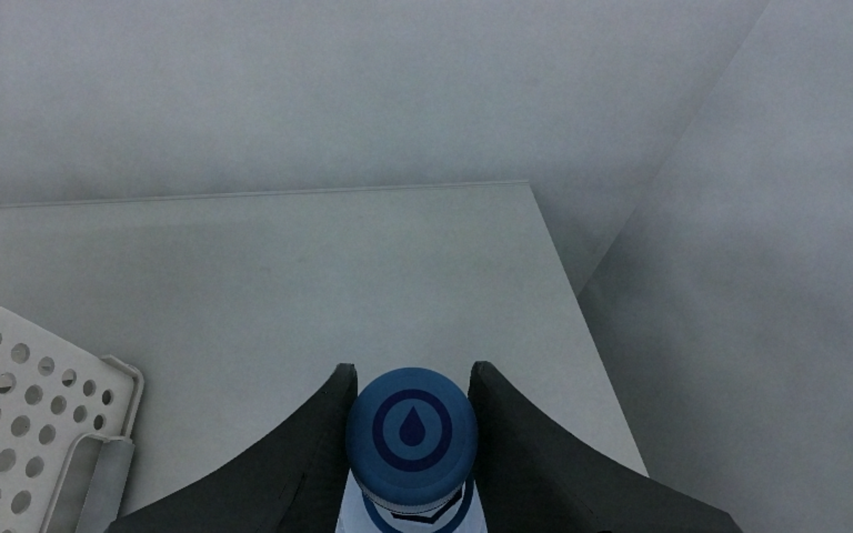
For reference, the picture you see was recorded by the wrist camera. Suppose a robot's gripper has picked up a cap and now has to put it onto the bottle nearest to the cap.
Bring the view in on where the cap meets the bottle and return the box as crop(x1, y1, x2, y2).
crop(270, 283, 520, 533)
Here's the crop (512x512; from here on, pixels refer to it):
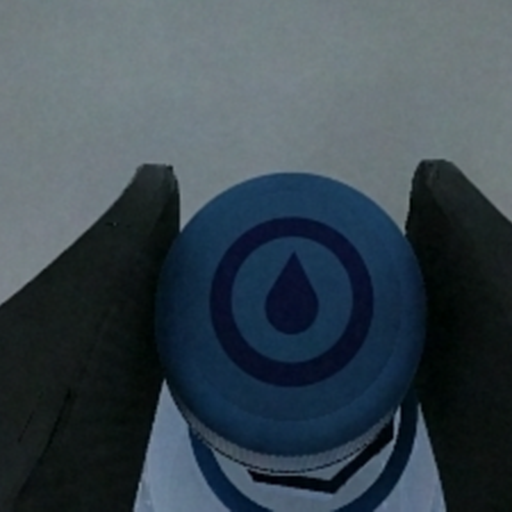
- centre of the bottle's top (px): (306, 381)
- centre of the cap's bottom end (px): (289, 328)
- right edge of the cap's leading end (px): (415, 329)
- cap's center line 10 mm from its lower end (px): (291, 305)
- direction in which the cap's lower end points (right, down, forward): [-0.05, 0.61, 0.79]
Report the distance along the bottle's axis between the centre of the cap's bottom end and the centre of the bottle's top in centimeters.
Can't tell exactly from nearly end-on: probably 0.40 to 1.70 cm. A look from the side would settle it.
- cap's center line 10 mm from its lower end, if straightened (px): (291, 306)
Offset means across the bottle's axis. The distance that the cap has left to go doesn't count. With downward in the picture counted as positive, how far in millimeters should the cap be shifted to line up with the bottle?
+4.0 mm
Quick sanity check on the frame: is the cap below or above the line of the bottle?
Above
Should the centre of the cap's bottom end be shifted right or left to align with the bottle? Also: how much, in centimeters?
right, 0.25 cm
